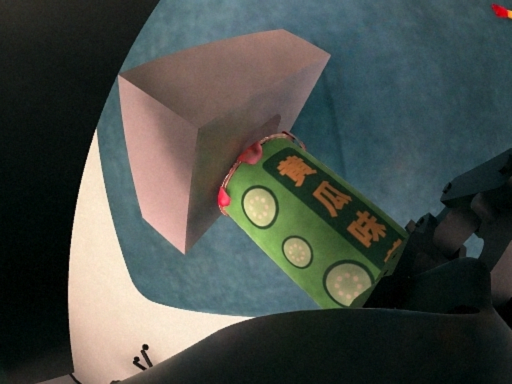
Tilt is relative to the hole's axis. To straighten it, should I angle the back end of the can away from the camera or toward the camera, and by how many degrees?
Away from the camera, 20 degrees

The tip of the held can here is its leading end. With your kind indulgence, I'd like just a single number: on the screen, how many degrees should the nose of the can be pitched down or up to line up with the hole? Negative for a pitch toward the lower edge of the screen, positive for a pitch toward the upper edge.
-4°

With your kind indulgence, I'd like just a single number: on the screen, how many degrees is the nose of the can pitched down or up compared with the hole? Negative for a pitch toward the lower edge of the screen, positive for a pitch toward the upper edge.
+4°

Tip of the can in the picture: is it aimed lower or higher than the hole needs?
higher

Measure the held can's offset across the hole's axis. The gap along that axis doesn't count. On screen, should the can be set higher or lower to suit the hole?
higher
